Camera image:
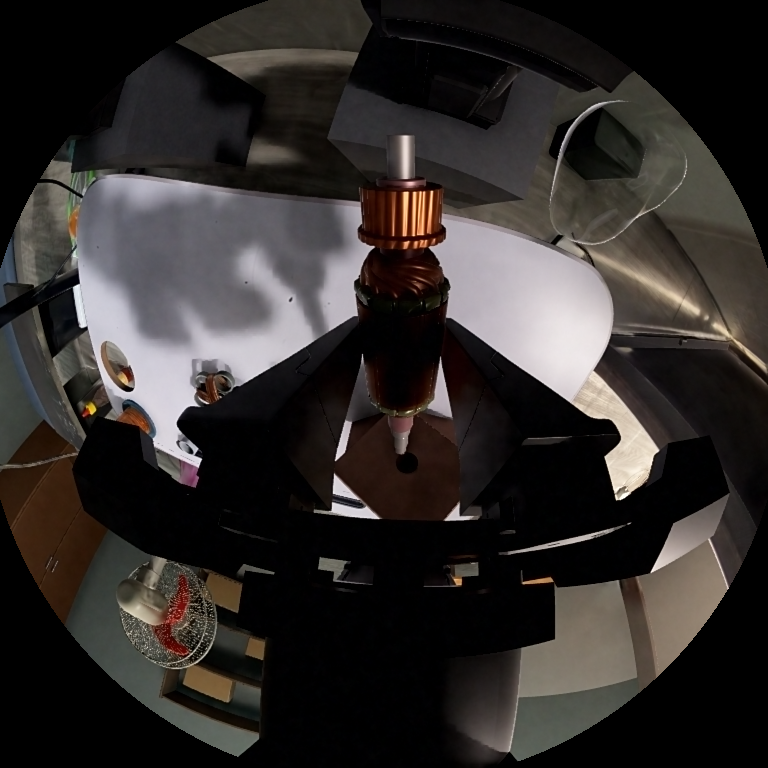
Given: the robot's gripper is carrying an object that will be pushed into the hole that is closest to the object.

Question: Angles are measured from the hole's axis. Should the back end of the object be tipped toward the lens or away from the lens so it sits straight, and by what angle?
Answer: Toward the lens, 6°
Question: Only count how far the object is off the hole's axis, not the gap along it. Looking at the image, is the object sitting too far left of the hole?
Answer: Yes
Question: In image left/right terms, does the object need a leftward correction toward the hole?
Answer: No
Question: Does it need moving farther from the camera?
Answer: No.
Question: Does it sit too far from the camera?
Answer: Yes.
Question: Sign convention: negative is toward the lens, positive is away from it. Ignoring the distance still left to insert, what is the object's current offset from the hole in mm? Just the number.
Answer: 8.4
